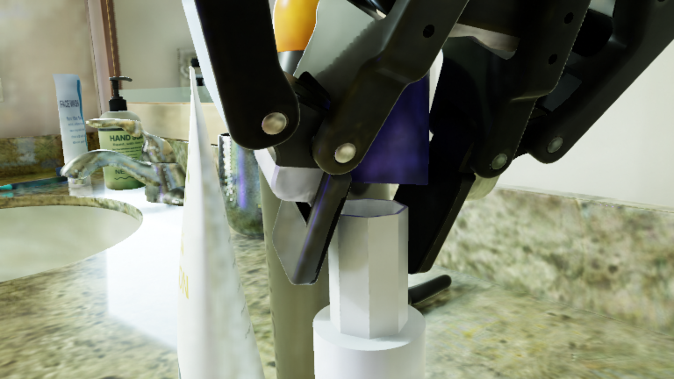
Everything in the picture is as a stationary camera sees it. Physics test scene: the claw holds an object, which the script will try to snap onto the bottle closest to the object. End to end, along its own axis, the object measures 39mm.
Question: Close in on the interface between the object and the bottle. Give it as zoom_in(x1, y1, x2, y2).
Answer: zoom_in(260, 70, 470, 280)
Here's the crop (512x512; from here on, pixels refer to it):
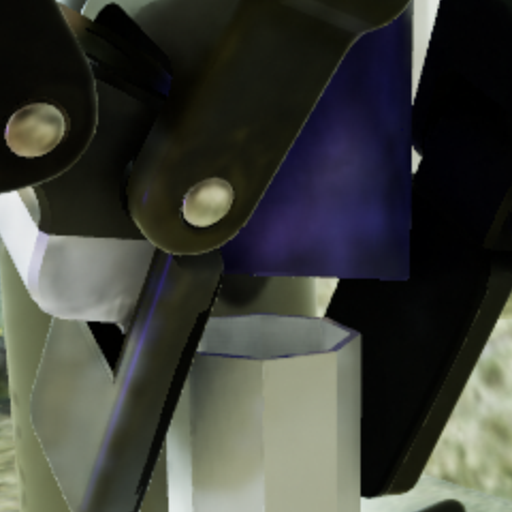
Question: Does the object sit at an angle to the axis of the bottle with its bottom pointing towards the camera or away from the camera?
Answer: towards
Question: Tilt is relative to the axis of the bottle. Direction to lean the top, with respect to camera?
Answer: Toward the camera.
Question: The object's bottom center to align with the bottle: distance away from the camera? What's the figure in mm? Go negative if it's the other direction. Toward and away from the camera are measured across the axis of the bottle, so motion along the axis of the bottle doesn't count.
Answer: 0.5
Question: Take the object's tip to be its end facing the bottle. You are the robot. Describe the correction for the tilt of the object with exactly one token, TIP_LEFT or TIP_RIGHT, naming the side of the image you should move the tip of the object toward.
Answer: TIP_RIGHT
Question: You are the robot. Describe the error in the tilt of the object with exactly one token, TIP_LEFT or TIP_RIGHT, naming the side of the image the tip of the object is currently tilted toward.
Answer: TIP_LEFT
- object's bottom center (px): [260, 275]
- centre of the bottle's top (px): [261, 334]
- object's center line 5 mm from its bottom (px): [261, 233]
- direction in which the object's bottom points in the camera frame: [-0.03, 1.00, 0.01]
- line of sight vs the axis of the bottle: 76 deg
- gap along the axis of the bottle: 7.3 mm
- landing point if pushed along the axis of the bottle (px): [261, 335]
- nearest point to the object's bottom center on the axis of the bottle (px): [261, 274]
